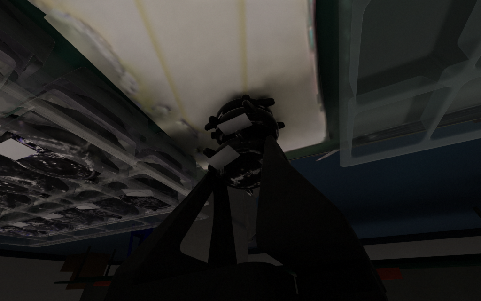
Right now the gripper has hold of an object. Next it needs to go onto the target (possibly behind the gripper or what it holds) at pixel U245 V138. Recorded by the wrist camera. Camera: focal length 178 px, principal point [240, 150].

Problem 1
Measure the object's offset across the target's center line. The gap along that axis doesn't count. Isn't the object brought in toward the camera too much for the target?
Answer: No
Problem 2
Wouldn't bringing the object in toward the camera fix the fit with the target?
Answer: Yes
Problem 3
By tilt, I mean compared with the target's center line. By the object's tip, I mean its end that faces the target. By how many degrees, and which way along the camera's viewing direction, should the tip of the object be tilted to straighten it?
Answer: 12° toward the camera
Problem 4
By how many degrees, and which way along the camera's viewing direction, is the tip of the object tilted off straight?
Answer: 12° away from the camera
